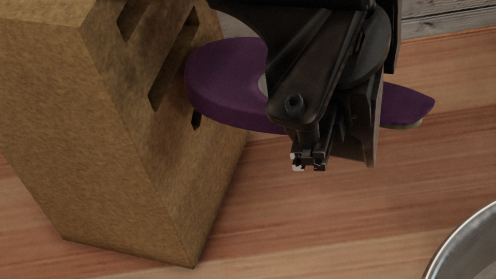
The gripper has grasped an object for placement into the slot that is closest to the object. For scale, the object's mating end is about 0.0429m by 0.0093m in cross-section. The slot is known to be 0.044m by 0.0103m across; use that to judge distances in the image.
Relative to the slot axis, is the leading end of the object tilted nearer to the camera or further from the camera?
Nearer

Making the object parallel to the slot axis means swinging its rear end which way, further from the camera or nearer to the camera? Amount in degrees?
11° nearer

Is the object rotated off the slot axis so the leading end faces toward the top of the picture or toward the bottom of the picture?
Up

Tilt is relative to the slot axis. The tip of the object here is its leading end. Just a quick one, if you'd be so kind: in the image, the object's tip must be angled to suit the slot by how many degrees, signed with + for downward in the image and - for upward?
+3°

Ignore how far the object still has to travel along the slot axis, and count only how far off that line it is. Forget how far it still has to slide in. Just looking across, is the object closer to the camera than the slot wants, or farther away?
farther away

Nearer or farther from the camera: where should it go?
nearer

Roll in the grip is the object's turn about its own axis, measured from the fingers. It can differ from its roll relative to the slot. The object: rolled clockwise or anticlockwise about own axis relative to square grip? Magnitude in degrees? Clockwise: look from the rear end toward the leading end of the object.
17° clockwise

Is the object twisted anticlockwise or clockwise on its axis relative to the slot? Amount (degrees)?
12° clockwise

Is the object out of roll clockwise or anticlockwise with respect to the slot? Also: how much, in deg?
12° clockwise

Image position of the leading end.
(186, 68)

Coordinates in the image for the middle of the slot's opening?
(175, 57)

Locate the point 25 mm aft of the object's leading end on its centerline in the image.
(254, 81)

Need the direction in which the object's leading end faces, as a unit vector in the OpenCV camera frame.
[-0.97, -0.19, 0.14]

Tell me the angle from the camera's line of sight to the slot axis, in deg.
65

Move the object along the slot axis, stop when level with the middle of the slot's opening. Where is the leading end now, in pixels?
(181, 68)
